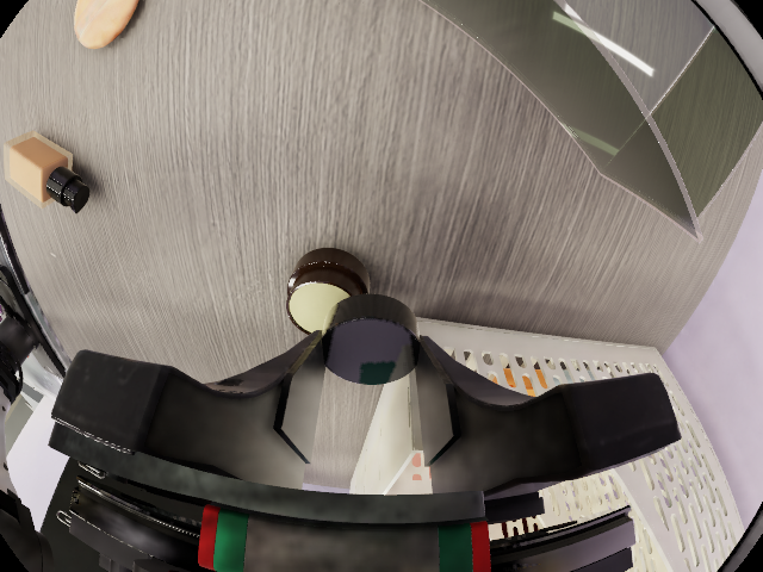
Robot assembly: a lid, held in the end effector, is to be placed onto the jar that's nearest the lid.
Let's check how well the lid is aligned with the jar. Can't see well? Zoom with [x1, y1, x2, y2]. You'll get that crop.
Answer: [270, 150, 580, 460]
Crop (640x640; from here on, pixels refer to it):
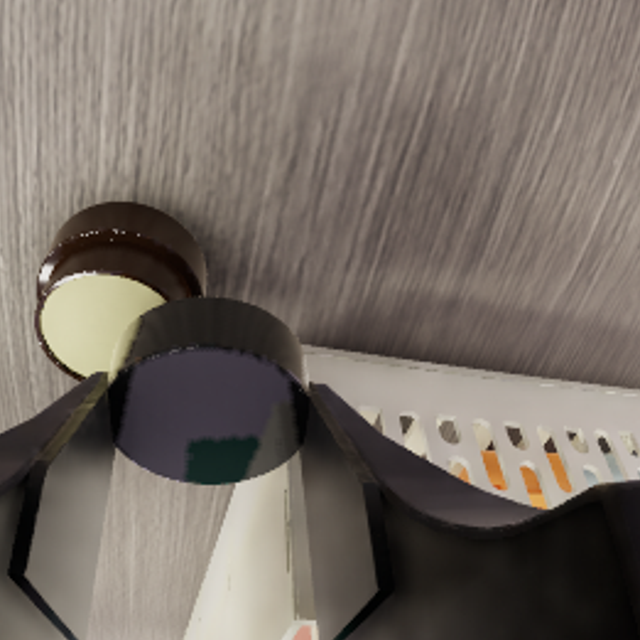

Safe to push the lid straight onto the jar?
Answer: No. Move the lid 24.8 mm left and 5.7 mm farther from the camera. Then slide it straight on.

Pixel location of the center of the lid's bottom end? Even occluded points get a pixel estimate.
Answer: (208, 373)

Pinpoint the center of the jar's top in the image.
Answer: (110, 335)

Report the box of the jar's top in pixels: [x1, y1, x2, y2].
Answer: [33, 270, 189, 391]

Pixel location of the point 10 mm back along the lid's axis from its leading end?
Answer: (207, 405)

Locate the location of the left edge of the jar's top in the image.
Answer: (33, 321)

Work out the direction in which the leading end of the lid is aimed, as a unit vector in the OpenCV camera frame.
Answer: [0.00, -0.59, 0.81]

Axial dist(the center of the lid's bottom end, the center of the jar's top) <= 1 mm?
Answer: No

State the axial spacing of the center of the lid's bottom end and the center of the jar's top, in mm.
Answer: 13.5

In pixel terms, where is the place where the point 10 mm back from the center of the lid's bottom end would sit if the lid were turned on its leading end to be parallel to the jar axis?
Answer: (206, 404)
